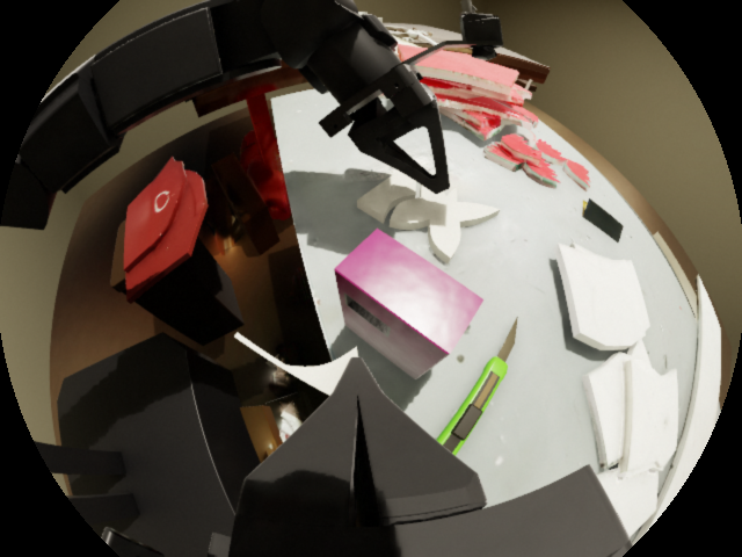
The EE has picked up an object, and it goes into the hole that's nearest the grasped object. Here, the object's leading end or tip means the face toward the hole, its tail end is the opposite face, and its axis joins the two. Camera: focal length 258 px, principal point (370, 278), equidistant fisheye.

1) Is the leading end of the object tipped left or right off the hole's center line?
left

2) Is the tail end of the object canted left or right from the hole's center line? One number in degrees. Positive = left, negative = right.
-13

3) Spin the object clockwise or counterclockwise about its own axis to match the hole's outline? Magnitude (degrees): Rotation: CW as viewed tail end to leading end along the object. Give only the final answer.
3° counterclockwise

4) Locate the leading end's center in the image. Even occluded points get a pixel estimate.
(356, 348)

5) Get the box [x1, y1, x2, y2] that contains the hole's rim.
[346, 294, 388, 335]

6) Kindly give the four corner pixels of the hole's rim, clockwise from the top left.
(346, 294), (388, 326), (386, 335), (347, 305)

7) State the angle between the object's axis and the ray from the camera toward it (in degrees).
78

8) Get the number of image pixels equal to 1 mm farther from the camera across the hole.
0.6

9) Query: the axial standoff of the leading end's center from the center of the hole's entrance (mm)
15.4

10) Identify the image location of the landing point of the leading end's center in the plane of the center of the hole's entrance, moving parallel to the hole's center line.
(377, 325)
